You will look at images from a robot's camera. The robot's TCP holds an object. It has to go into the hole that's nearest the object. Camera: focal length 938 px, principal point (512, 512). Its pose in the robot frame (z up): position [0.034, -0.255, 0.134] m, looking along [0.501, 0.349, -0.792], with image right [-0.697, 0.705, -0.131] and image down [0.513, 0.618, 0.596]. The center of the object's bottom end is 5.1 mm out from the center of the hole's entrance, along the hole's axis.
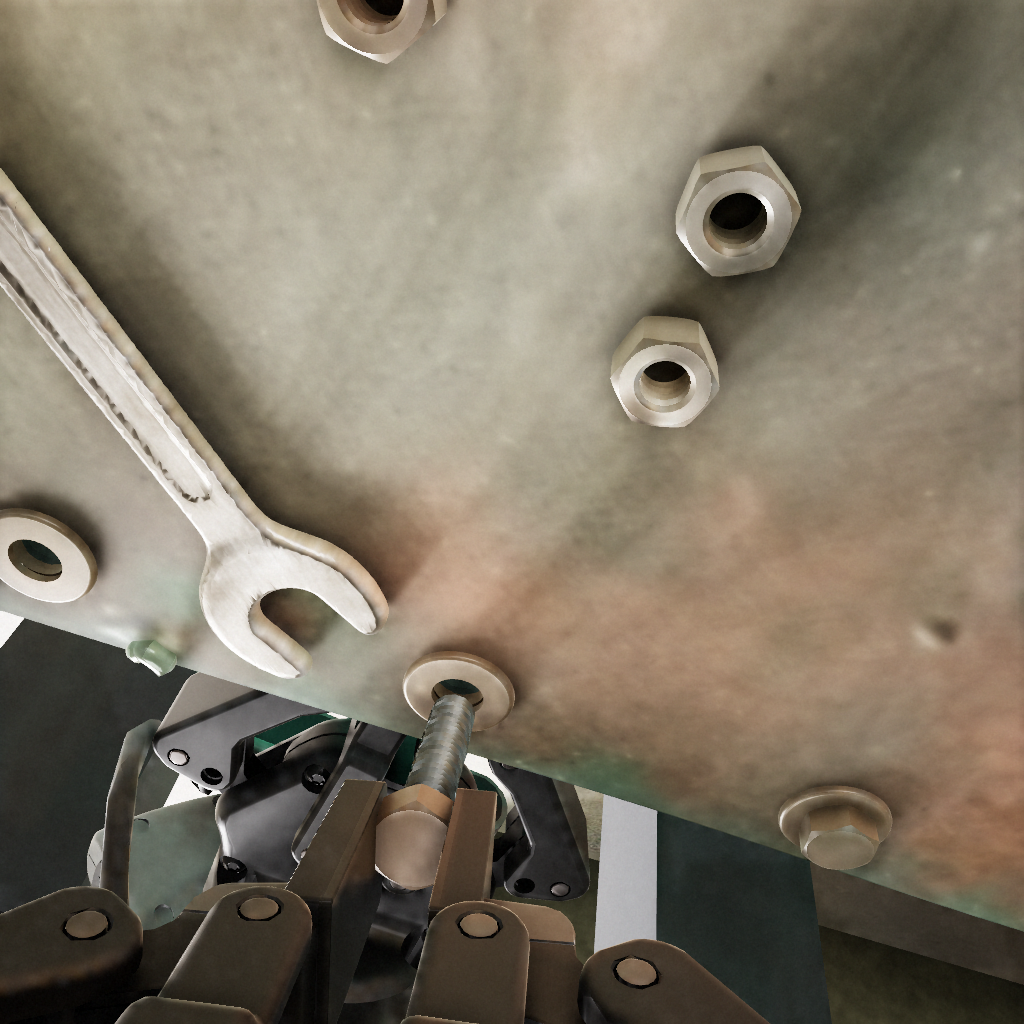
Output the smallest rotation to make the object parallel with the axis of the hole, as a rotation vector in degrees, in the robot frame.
[-14, 17, 0]

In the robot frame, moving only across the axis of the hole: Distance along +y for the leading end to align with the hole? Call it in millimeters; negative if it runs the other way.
+0.4

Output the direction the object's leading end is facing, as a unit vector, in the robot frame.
[0.30, 0.23, -0.93]

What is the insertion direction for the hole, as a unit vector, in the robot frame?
[0.00, 0.00, -1.00]

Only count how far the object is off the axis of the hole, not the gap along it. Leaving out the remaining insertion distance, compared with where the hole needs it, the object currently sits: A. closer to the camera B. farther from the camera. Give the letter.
A

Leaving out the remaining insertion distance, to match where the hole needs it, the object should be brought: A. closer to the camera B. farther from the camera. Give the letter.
B

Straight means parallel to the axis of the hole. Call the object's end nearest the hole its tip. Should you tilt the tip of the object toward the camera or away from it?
toward

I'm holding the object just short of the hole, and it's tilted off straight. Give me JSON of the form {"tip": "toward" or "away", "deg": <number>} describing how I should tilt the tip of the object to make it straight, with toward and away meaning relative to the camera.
{"tip": "toward", "deg": 22}

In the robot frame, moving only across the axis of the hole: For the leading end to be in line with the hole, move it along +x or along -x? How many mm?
+x, 0.6 mm

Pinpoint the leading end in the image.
(453, 712)

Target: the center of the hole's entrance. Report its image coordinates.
(457, 696)

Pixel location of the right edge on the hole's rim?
(483, 702)

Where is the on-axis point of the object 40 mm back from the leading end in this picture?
(420, 825)

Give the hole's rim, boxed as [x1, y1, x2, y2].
[431, 677, 483, 714]

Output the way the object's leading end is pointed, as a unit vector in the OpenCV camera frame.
[0.08, -0.26, 0.96]

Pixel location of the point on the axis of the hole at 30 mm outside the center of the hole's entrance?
(428, 818)

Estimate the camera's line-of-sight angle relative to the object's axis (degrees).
28°

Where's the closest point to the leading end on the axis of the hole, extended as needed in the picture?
(453, 715)

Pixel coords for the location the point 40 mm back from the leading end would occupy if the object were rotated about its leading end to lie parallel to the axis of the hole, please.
(411, 890)

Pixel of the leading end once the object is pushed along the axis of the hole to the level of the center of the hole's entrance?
(457, 694)
